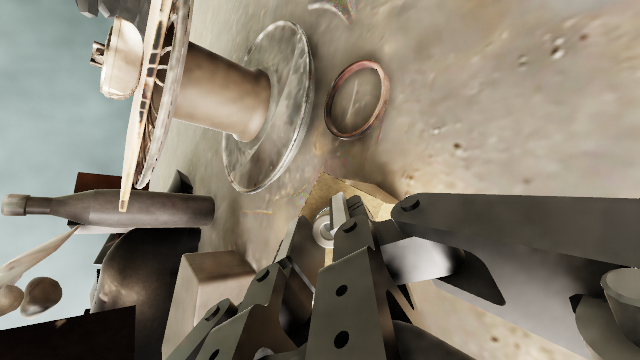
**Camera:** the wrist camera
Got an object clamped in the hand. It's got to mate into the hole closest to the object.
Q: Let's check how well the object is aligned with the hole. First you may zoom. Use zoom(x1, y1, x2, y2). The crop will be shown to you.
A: zoom(280, 170, 380, 270)
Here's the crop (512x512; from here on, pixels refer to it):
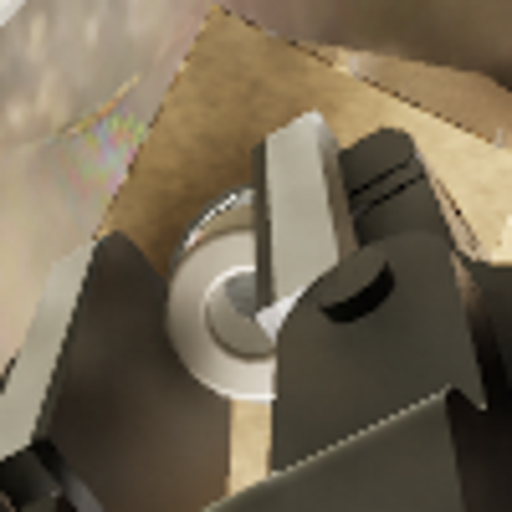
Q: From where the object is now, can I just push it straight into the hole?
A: No. Swing the object's rear end 6 degrees to the right and 13 degrees toward the top of the picture, pivoting on its leading end. Then slide it straight in.
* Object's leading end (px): (263, 283)
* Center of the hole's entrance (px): (278, 290)
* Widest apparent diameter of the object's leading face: 168 px
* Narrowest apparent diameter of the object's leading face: 159 px
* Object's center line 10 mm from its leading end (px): (251, 313)
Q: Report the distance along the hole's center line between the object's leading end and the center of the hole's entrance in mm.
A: Can't tell exactly from nearly end-on: probably 0 to 10 mm. A look from the side would help.
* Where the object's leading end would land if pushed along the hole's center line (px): (263, 280)
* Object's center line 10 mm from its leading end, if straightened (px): (262, 289)
